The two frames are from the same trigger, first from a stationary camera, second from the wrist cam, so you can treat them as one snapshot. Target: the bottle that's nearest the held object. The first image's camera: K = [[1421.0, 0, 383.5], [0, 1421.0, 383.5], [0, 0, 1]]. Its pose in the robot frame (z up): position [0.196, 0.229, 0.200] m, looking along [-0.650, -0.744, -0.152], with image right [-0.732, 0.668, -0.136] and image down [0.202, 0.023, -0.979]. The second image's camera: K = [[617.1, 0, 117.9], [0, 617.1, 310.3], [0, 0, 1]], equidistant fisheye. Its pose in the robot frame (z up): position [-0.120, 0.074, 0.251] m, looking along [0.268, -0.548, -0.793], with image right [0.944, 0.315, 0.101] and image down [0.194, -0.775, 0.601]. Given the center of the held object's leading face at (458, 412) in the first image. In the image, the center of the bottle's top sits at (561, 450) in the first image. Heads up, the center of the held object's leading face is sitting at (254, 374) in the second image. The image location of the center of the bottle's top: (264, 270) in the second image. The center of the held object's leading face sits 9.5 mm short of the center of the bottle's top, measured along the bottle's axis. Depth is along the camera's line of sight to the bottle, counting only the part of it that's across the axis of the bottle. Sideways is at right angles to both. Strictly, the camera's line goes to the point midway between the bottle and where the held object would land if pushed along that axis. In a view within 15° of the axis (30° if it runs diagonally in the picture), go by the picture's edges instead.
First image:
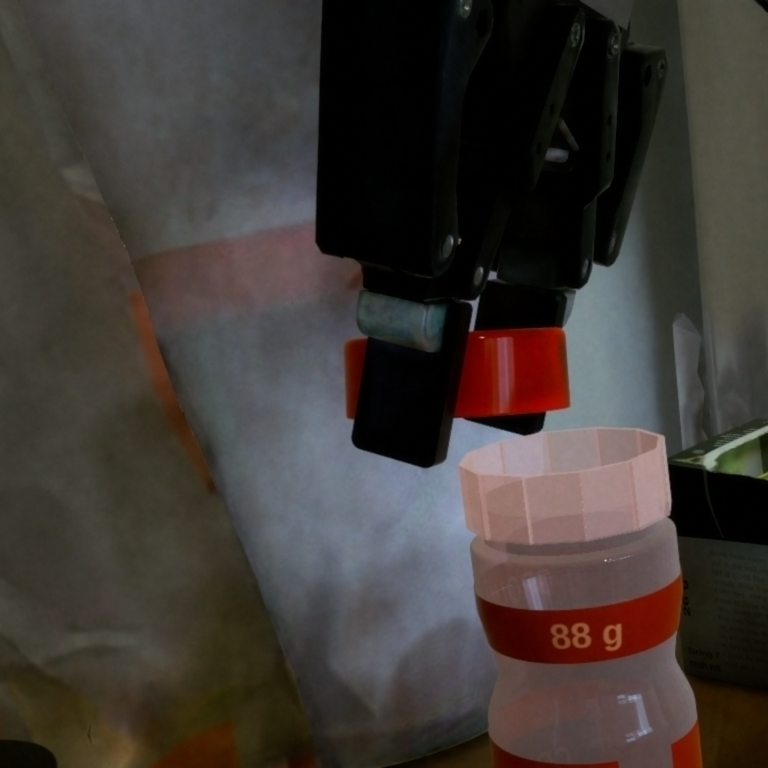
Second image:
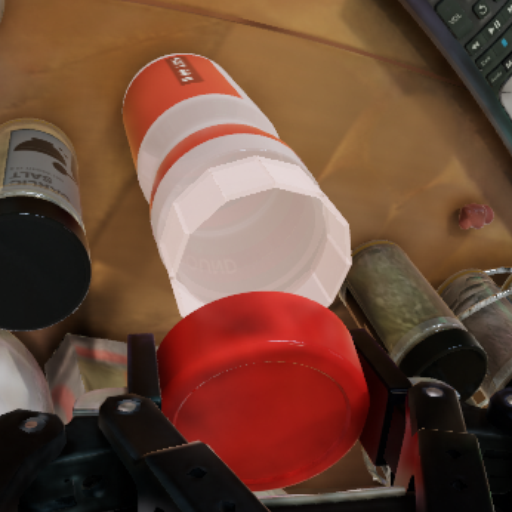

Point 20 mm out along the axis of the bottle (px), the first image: (551, 366)
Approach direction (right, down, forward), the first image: [0.14, 0.98, 0.15]
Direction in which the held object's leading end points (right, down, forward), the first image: [0.06, 1.00, 0.02]
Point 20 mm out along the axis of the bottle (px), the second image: (290, 319)
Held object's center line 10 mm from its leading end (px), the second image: (258, 401)
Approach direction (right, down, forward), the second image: [-0.10, -0.60, 0.79]
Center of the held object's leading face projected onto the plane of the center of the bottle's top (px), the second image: (245, 351)
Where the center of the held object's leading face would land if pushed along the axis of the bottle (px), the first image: (463, 451)
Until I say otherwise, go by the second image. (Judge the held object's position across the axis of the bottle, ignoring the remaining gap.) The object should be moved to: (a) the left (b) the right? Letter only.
b
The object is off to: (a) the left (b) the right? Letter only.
a
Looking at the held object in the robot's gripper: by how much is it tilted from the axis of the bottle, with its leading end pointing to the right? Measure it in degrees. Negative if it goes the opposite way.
8
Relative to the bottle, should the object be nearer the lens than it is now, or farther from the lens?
Nearer
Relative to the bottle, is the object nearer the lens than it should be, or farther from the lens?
Farther
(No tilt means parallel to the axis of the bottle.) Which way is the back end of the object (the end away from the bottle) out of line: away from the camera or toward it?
Toward it
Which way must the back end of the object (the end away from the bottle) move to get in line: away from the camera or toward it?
Away from the camera
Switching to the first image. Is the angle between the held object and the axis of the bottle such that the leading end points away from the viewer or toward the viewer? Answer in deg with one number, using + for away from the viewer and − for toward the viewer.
-8
